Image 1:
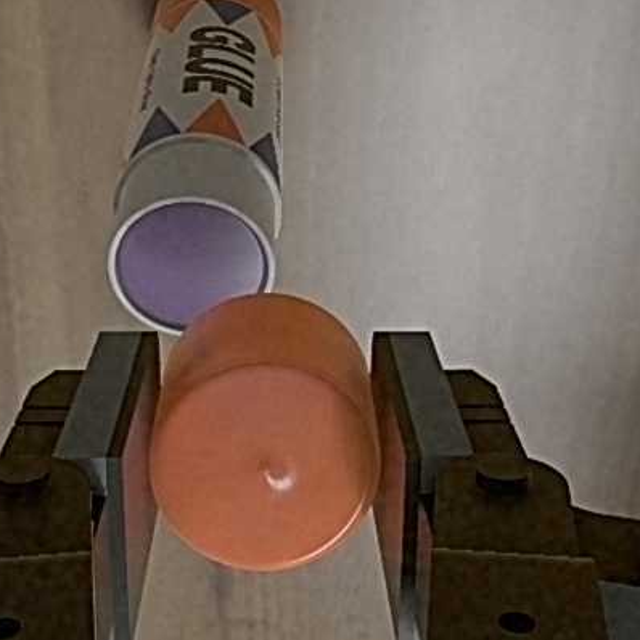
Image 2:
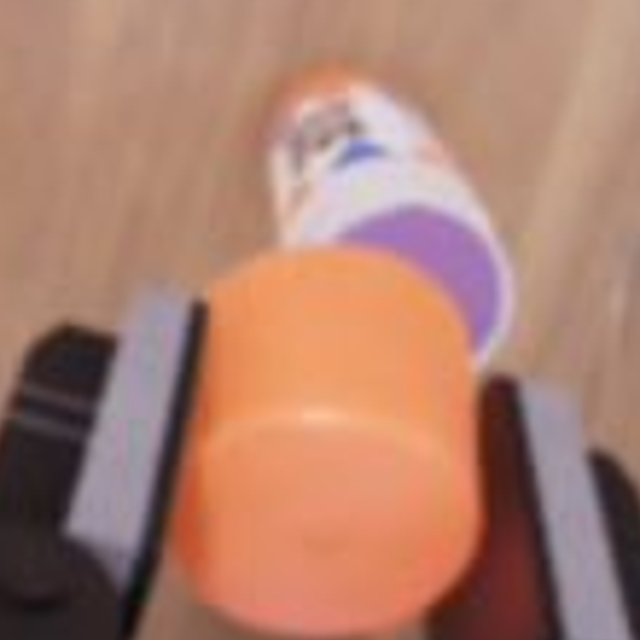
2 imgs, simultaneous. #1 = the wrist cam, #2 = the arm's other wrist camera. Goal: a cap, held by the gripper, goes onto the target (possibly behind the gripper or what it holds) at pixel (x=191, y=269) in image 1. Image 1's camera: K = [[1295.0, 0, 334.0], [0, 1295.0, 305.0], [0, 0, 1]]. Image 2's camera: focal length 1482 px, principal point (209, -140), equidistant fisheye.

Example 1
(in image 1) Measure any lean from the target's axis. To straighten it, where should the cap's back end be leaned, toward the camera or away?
It should be leaned away from the camera.

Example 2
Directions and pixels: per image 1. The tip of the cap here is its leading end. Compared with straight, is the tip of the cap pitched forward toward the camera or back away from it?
The tip is pitched back away from the camera.

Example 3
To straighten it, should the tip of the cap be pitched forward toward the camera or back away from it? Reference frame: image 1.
The tip should be pitched forward toward the camera.

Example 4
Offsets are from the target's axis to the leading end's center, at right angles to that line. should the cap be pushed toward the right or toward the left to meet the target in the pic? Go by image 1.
toward the left

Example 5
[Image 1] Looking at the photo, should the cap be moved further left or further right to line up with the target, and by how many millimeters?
Further left, 12 mm

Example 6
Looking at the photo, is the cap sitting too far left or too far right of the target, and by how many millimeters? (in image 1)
Too far right, 12 mm
